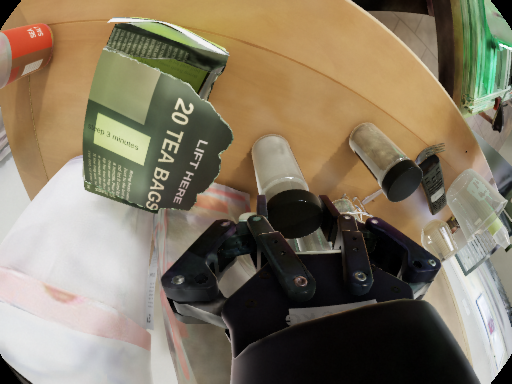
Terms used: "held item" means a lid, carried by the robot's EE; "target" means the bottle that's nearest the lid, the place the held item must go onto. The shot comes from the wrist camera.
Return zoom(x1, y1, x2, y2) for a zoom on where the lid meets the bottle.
zoom(230, 140, 340, 250)
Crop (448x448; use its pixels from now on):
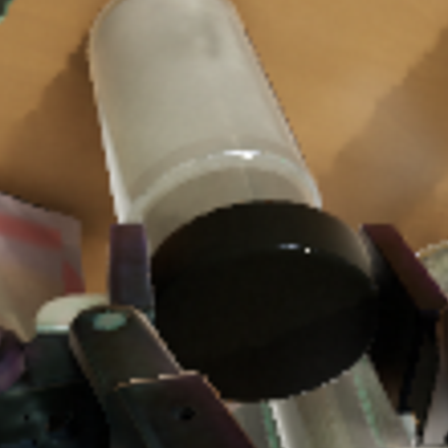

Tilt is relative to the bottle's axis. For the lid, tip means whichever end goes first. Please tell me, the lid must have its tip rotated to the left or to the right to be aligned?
To the left.

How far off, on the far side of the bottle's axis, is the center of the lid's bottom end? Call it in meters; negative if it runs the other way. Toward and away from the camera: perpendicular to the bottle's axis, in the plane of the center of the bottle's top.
-0.0002

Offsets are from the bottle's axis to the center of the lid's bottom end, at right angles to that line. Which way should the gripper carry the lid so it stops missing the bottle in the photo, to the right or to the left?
It should carry it to the left.

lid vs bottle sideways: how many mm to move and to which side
3.2 mm, left
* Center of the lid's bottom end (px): x=257, y=286
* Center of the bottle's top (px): x=225, y=235
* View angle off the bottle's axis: 47.3°
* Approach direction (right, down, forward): [-0.11, -0.68, 0.72]
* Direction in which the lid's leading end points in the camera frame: [0.03, -0.67, 0.75]
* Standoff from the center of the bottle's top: 0.0157 m
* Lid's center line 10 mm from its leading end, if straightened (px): x=269, y=326
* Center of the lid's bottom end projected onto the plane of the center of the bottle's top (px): x=239, y=230
